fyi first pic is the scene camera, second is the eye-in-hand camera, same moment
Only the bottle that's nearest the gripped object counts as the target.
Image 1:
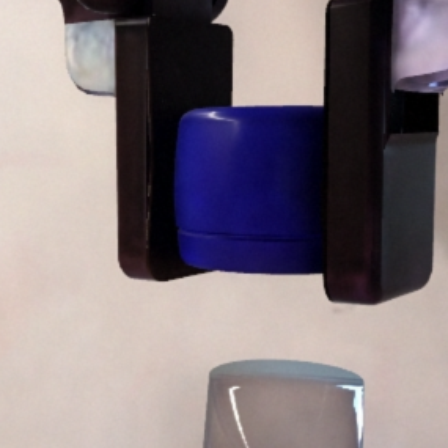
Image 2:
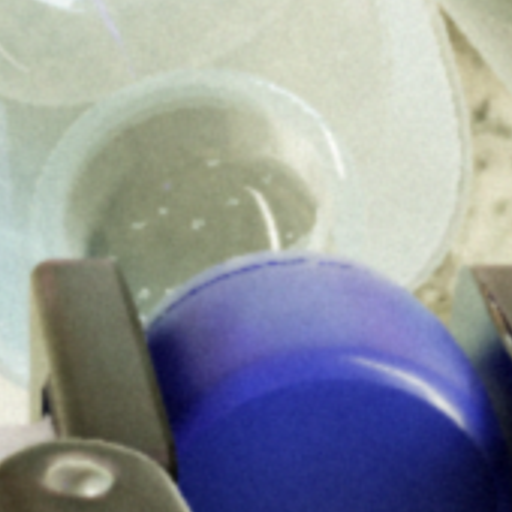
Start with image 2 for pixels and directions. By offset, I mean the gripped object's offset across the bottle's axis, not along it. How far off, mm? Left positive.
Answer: -2.4 mm

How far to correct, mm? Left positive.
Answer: 2.4 mm

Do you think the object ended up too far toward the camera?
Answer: No

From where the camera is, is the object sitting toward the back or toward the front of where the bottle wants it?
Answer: back
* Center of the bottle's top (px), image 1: (285, 376)
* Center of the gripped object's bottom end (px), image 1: (276, 262)
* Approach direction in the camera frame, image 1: [-0.01, 0.97, 0.23]
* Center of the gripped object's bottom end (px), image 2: (279, 402)
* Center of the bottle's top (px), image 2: (220, 306)
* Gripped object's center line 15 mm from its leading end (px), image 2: (309, 489)
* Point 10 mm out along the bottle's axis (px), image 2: (233, 353)
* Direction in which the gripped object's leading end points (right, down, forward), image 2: [0.01, -0.41, 0.91]
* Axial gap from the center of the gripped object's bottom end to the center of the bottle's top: 16.7 mm
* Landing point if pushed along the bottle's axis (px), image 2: (252, 320)
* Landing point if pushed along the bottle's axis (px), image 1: (272, 371)

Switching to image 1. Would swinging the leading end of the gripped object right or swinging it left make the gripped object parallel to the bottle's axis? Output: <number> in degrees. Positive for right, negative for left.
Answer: 0
